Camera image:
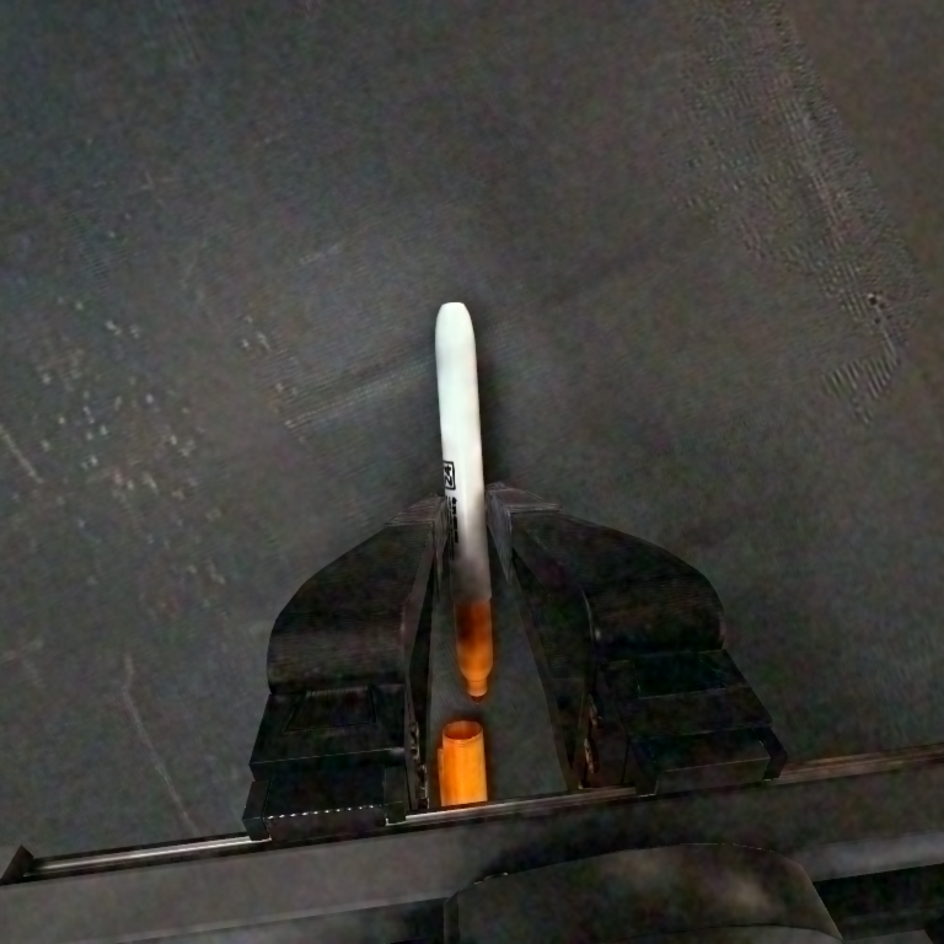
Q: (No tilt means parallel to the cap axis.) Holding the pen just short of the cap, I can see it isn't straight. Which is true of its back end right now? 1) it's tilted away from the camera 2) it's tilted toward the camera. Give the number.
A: 2
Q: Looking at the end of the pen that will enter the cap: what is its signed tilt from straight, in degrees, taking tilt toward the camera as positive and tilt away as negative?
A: -11°
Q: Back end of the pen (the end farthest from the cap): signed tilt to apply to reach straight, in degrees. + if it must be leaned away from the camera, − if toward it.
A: 11°
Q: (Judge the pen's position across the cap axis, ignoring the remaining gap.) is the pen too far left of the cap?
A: no
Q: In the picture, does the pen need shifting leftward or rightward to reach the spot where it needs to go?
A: It needs shifting leftward.
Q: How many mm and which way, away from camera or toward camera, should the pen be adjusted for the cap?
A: 1.5 mm away from the camera.
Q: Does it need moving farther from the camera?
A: Yes.
